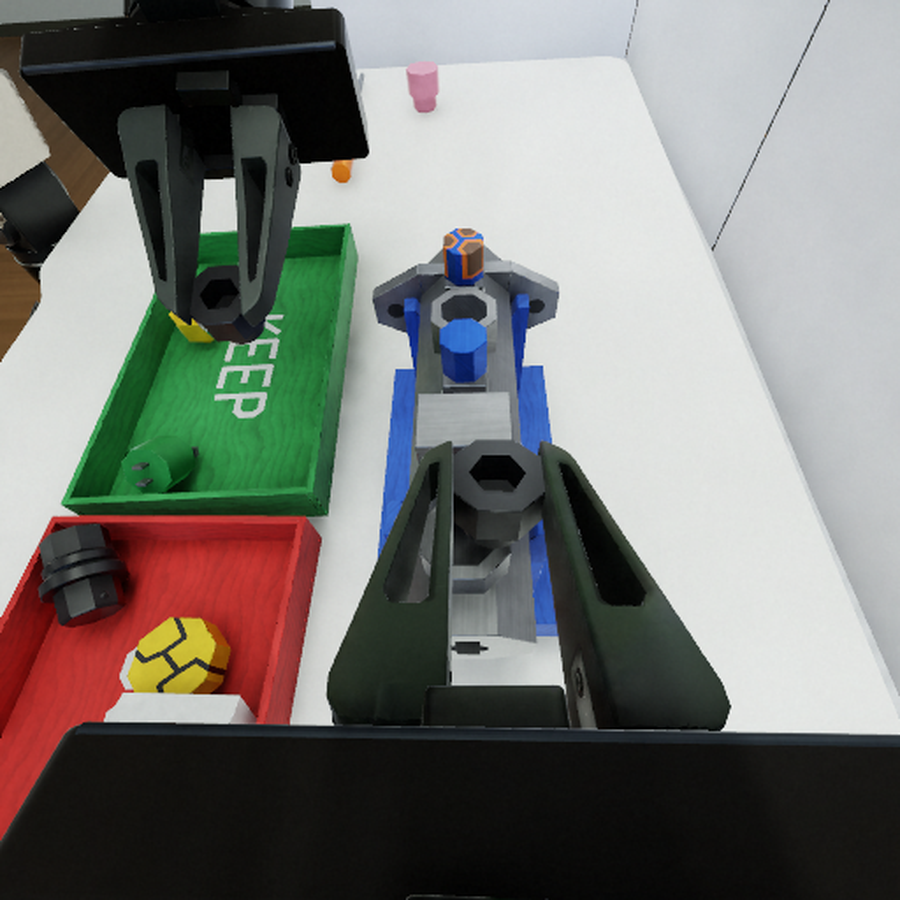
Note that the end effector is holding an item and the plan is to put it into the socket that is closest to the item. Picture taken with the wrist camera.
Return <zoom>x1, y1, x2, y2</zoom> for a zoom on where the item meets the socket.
<zoom>360, 400, 590, 630</zoom>
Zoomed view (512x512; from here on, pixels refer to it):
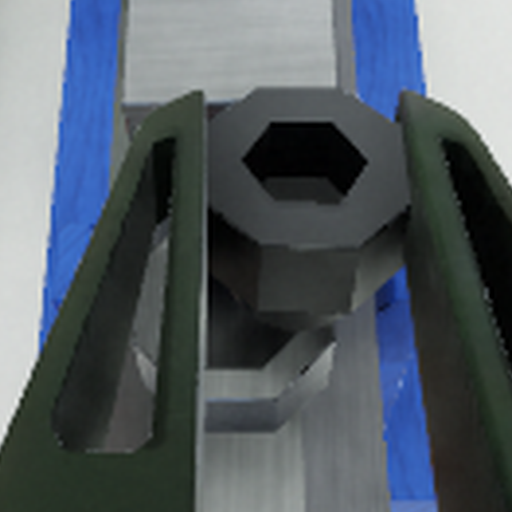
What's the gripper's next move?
Tilt the item's top 2° left and 15° to the near side, pivoting on its leading end. Move the item 7.9 mm left and 1.5 mm to the near side. Then slide it straight in.
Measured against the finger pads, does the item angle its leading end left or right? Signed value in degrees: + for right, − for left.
-1
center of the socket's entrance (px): [232, 301]
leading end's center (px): [294, 276]
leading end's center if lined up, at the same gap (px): [232, 286]
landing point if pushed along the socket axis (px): [293, 291]
